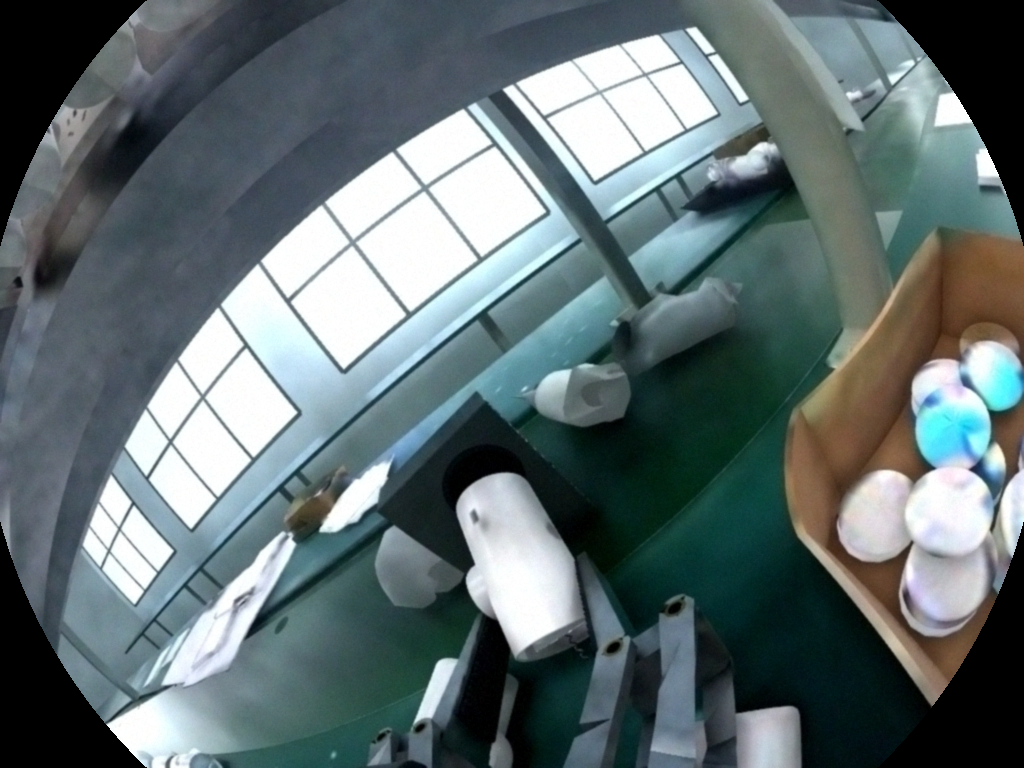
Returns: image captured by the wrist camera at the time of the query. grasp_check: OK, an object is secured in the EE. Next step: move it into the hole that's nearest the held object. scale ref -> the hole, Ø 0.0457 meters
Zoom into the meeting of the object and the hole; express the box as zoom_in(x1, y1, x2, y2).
zoom_in(290, 390, 650, 750)
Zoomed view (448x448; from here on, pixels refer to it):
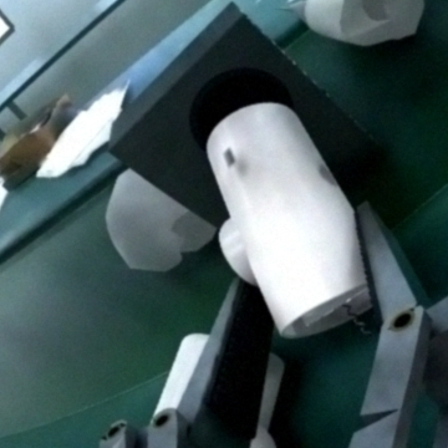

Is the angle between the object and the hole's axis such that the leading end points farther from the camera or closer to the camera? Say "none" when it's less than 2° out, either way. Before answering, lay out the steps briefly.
Leading end at (252, 134)
50 mm back along its center line: (294, 222)
If it were straight, that would be at (280, 195)
The difference has a component of 36.3 px farther from the camera
At about 1.93 px/mm, that's 36.3 / 1.93 = 18.8 mm
Its rear end leans asin(18.8 / 50) = 22° that way, so its leading end points closer to the camera
Final answer: closer

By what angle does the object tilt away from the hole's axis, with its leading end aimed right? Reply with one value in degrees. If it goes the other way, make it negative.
-1

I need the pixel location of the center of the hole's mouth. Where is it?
(242, 117)

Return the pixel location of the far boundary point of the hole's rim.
(258, 152)

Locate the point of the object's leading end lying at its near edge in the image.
(239, 106)

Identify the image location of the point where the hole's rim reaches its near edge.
(225, 78)

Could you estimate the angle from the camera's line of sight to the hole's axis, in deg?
28

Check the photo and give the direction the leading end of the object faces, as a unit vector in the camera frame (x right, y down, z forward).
[-0.37, -0.50, 0.79]

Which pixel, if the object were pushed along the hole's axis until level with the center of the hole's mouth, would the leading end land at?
(244, 117)
